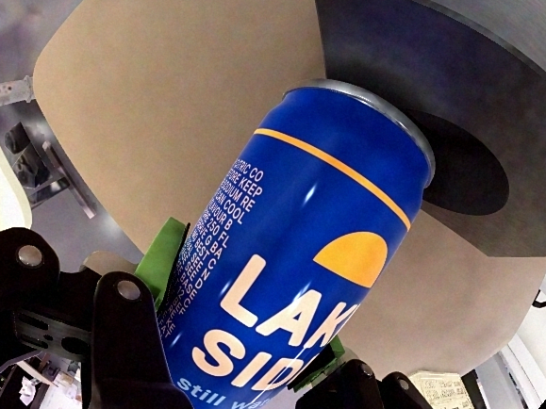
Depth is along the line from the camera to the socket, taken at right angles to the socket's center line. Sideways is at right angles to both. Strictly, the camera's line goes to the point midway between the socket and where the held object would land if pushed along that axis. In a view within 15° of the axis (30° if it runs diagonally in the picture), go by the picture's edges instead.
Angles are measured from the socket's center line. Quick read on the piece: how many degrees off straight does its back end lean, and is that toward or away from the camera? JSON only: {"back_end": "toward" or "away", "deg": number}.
{"back_end": "away", "deg": 3}
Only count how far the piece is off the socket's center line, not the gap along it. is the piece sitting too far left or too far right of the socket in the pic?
too far left
